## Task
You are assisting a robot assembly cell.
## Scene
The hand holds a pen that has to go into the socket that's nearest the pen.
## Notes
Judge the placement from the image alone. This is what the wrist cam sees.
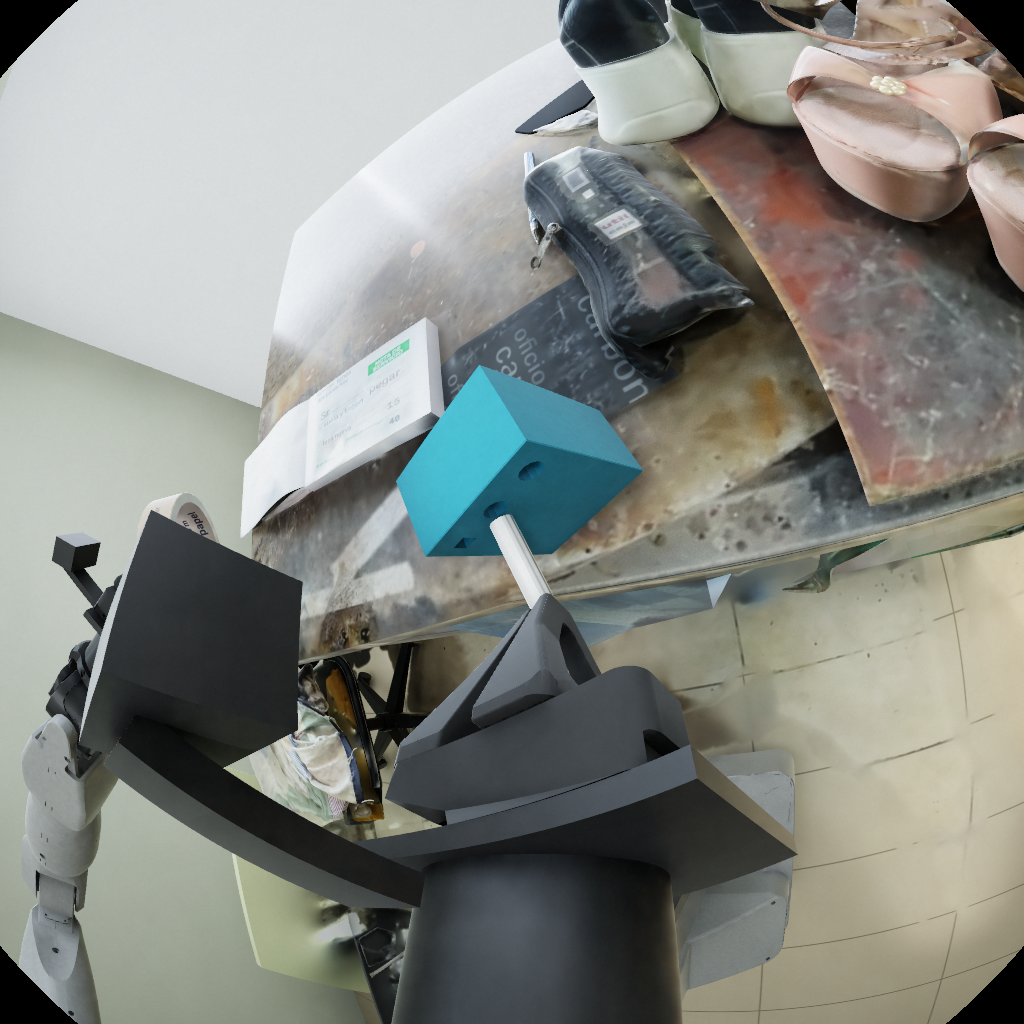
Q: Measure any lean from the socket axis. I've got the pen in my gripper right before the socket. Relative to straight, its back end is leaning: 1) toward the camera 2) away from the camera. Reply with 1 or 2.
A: 2
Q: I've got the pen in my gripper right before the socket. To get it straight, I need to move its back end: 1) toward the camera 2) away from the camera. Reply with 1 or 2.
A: 1
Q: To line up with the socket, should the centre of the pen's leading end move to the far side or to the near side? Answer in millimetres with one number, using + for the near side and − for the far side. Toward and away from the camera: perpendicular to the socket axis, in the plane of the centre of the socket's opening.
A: 2
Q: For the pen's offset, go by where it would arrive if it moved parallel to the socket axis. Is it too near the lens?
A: No
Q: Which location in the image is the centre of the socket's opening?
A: (495, 509)
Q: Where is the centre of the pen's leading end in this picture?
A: (501, 521)
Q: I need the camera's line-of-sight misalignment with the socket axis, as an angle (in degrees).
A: 61.6
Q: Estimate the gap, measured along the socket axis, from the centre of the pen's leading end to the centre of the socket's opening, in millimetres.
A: 5
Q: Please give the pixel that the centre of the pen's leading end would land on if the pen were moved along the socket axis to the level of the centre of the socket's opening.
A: (496, 511)
